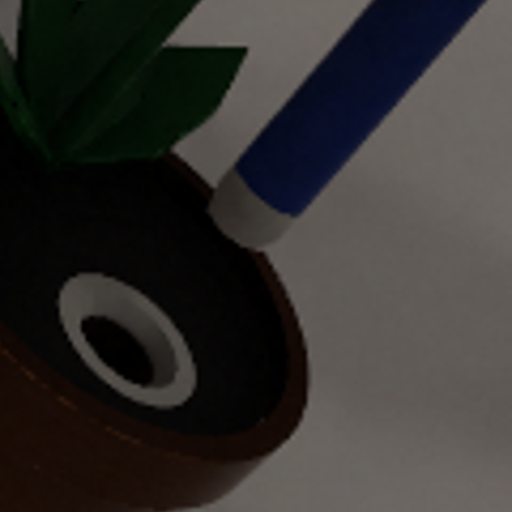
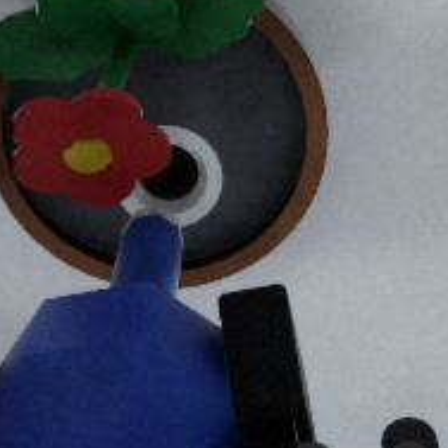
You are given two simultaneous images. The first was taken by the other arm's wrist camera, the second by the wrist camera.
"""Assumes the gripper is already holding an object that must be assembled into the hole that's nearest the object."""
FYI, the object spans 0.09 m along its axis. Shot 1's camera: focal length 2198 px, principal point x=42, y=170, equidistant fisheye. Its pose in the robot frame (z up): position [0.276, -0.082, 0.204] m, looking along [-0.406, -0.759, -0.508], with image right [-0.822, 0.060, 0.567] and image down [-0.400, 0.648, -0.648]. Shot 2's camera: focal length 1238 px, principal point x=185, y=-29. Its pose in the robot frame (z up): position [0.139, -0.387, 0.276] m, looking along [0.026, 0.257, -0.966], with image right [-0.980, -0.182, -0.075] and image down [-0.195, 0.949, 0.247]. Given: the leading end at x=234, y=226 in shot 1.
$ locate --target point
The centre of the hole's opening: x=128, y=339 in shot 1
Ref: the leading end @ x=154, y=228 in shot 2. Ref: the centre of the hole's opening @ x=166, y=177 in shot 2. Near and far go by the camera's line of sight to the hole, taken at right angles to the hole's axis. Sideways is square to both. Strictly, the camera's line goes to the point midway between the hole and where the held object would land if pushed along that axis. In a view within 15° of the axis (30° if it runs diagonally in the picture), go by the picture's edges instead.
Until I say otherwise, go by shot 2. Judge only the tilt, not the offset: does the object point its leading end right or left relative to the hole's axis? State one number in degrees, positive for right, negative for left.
-1
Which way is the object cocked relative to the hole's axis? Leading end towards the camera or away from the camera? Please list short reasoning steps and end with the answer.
Leading end at x=154, y=228
50 mm back along its center line: x=132, y=351
If it were straight, that would be at x=118, y=387
The difference has a component of 36.5 px towards the camera
At about 6.27 px/mm, that's 36.5 / 6.27 = 5.8 mm
Its rear end leans asin(5.8 / 50) = 7° that way, so its leading end points away from the camera
=> away
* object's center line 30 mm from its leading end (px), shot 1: x=384, y=51
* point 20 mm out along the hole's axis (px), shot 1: x=221, y=242
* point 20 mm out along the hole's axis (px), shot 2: x=157, y=221
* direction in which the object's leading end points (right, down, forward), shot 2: [0.04, -0.14, 0.99]
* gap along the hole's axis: 23.0 mm
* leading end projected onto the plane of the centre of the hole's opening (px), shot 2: x=165, y=176
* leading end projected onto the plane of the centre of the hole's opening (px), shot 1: x=126, y=338
